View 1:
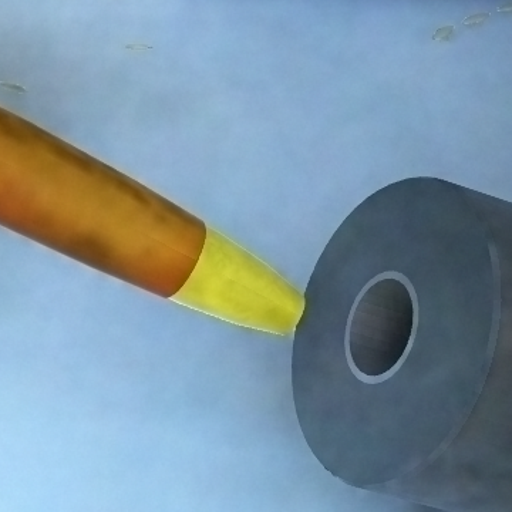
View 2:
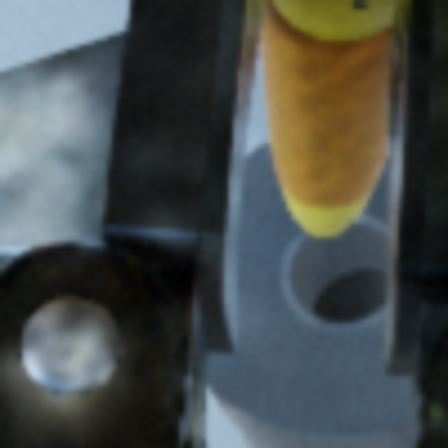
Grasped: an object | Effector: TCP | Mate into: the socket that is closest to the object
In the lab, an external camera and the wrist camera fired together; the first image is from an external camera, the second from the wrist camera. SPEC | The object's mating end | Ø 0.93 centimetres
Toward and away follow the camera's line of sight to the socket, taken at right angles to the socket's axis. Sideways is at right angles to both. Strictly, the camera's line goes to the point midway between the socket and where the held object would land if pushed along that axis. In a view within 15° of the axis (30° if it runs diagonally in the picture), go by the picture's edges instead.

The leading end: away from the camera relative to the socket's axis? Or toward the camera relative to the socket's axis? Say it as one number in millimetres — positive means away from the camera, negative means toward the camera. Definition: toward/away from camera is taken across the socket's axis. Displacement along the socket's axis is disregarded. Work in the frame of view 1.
0.7

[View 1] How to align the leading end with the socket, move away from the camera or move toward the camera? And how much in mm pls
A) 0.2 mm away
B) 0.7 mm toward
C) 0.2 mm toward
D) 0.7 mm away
B

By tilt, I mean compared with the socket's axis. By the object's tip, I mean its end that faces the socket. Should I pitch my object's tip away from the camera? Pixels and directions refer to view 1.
Yes.

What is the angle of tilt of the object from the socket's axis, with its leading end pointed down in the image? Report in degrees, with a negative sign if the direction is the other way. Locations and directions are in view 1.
10

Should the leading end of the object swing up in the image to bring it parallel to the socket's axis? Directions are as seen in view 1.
yes

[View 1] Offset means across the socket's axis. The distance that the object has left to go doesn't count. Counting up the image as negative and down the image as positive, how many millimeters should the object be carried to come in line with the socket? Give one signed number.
-1.6 mm

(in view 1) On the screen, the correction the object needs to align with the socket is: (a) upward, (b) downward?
(a) upward
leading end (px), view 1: (295, 316)
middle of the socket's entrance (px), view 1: (379, 326)
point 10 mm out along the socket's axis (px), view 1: (305, 304)
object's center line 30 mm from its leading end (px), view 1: (65, 201)
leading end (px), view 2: (324, 215)
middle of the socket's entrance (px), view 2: (345, 271)
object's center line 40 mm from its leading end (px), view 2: (334, 37)
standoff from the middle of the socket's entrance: 10.4 mm
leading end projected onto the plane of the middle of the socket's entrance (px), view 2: (342, 256)
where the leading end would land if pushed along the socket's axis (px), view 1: (372, 339)

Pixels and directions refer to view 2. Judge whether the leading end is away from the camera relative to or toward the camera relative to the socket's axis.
away

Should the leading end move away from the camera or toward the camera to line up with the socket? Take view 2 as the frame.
toward
